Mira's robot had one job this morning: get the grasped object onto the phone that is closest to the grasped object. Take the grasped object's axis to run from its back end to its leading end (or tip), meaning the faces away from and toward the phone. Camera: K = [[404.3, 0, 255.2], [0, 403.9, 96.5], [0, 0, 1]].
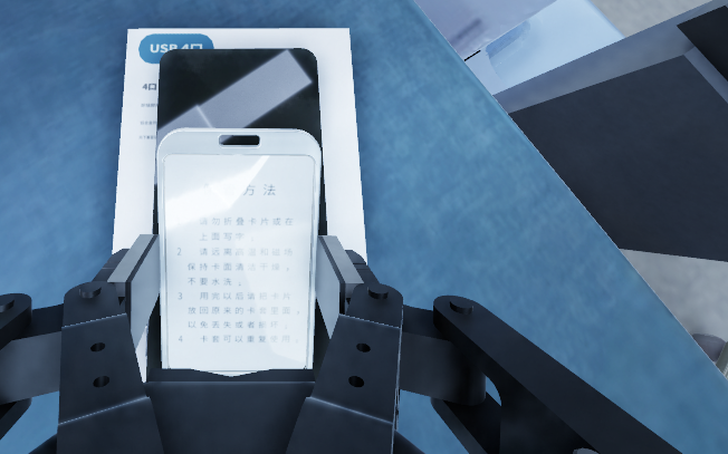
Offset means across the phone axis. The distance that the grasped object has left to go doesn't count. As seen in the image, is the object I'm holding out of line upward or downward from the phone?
downward
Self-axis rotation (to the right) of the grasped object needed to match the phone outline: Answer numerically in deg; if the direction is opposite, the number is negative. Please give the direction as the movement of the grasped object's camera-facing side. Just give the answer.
-1
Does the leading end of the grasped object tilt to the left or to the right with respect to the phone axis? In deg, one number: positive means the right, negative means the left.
1
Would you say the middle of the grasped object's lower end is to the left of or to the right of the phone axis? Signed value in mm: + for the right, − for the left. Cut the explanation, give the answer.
0
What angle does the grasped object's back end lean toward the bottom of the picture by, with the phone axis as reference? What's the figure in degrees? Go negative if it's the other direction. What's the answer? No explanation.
24
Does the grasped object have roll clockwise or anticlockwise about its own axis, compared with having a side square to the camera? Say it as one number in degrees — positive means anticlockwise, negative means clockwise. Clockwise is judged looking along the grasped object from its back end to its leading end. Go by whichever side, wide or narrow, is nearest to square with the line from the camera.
2
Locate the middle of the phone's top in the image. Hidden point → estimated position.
[240, 233]
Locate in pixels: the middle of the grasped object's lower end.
[238, 255]
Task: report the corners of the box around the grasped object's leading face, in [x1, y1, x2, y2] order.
[157, 127, 321, 371]
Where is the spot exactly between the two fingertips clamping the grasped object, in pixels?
[238, 264]
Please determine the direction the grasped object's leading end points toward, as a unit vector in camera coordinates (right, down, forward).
[-0.02, -0.16, 0.99]
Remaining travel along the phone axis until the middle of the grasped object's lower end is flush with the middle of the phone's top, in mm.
Can't tell exactly when looking along the axis: roughly 14 to 32 mm. A side view would help.
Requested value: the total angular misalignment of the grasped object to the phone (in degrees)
24°
